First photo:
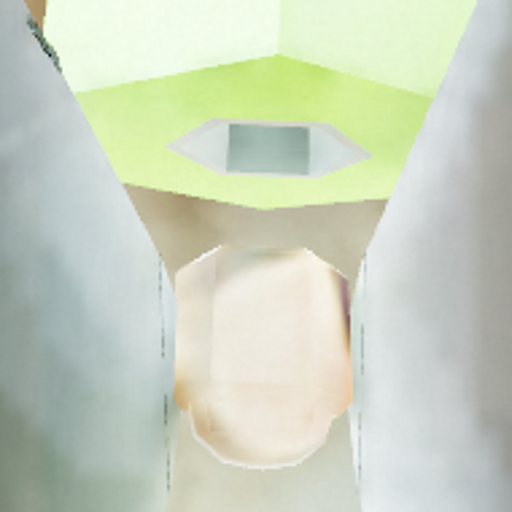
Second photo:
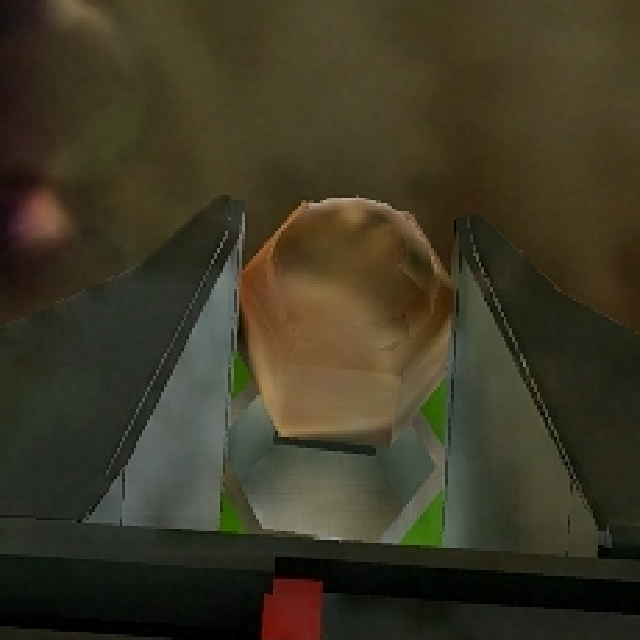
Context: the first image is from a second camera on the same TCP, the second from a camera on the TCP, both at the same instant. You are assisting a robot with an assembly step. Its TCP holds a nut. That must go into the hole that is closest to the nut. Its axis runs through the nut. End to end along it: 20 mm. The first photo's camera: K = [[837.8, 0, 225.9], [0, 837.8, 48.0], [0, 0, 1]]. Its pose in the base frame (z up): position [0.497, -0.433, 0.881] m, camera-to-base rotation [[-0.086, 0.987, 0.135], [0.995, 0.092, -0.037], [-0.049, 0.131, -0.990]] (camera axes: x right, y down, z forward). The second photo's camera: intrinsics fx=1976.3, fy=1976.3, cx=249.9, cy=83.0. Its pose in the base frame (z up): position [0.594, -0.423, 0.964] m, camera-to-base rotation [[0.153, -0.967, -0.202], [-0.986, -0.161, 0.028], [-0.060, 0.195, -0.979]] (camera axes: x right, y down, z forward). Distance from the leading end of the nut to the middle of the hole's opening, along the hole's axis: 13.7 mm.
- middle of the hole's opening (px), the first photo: [268, 151]
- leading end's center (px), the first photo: [262, 267]
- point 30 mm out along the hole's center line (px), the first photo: [259, 424]
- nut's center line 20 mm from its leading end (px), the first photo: [258, 463]
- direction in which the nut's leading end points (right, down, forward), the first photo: [0.04, -0.85, 0.53]
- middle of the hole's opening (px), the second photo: [326, 453]
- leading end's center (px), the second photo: [341, 367]
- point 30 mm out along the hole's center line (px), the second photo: [353, 248]
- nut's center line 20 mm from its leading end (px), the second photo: [355, 246]
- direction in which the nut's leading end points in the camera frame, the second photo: [-0.02, 0.63, 0.78]
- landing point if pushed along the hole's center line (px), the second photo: [329, 456]
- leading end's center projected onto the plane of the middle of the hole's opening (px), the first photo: [266, 150]
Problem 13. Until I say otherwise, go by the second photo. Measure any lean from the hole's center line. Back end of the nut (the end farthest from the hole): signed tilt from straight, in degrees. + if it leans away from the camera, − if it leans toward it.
-8°
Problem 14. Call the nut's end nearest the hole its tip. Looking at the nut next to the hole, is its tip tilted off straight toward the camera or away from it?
Its tip is tilted off away from the camera.
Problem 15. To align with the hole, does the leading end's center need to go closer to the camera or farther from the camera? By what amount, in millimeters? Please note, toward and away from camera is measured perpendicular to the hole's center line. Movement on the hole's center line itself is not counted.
farther, 0.2 mm
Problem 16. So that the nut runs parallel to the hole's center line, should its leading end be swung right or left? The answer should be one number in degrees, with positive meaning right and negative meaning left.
-1
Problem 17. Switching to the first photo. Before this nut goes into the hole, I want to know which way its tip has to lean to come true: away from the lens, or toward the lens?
Toward the lens
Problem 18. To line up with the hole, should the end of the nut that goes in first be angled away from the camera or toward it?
toward
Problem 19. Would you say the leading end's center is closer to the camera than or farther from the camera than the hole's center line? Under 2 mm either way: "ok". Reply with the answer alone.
ok
